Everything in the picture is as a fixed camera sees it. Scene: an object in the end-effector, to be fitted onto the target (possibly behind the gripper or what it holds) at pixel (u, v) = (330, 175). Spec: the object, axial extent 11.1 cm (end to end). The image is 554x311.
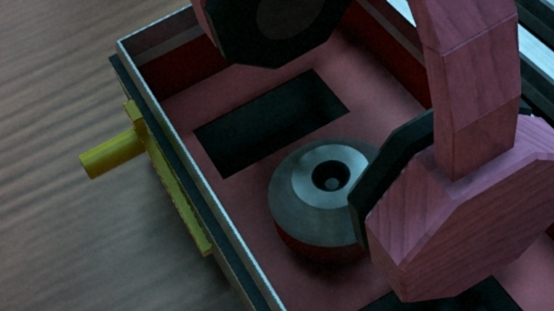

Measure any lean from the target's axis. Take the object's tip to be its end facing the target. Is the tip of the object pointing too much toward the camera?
No

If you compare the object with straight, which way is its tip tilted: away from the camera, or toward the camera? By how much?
Away from the camera, 3 degrees

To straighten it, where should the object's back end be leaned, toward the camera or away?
It should be leaned away from the camera.

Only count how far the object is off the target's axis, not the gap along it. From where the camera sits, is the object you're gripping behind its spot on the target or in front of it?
Behind

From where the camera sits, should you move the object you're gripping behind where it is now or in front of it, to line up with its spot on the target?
In front

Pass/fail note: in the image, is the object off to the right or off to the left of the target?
Off to the right

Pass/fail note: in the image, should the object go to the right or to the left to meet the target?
To the left

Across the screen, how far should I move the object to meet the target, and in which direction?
10.4 mm to the left
